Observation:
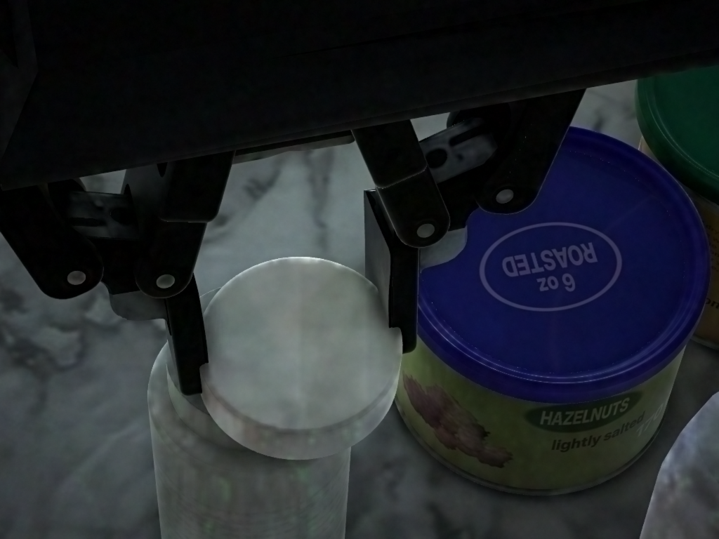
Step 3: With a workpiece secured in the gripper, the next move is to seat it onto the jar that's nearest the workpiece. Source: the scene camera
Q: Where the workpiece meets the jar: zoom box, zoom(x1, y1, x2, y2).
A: zoom(60, 139, 460, 539)
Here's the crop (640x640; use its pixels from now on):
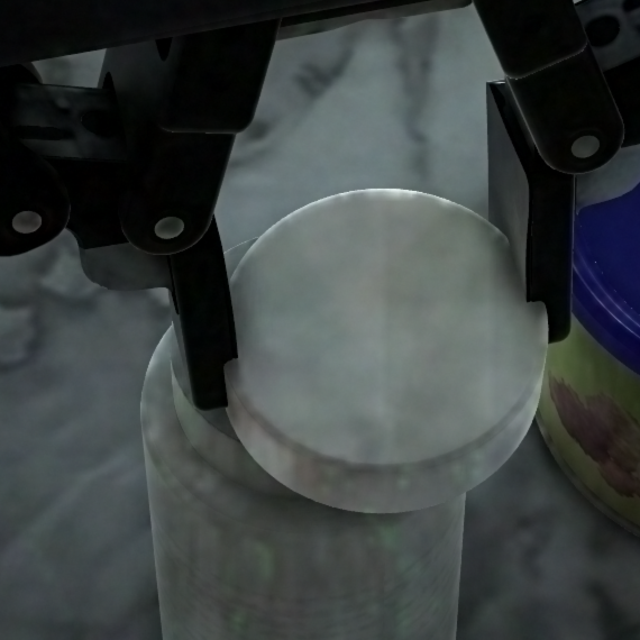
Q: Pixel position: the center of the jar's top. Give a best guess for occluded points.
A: (305, 339)
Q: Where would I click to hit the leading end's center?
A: (381, 369)
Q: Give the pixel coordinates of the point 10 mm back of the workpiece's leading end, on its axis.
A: (383, 337)
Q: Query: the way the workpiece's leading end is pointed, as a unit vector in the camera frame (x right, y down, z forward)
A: [-0.05, 0.51, 0.86]
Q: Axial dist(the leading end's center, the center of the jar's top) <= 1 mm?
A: no
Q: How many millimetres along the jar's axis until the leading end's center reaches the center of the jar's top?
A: 6.6 mm
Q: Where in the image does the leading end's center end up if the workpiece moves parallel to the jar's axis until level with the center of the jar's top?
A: (381, 393)
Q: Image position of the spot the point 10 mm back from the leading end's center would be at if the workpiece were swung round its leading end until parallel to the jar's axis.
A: (382, 332)
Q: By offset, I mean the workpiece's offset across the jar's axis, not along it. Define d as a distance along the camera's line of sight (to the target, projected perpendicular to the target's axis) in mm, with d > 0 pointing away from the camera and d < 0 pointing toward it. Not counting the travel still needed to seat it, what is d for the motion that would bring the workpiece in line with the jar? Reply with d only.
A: 9.6
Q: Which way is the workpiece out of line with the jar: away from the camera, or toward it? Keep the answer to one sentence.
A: It is out of line toward the camera.
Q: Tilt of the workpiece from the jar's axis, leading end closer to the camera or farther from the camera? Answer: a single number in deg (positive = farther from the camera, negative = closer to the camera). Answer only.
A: 4.7
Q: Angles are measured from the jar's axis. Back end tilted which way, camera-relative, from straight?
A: Toward the camera.
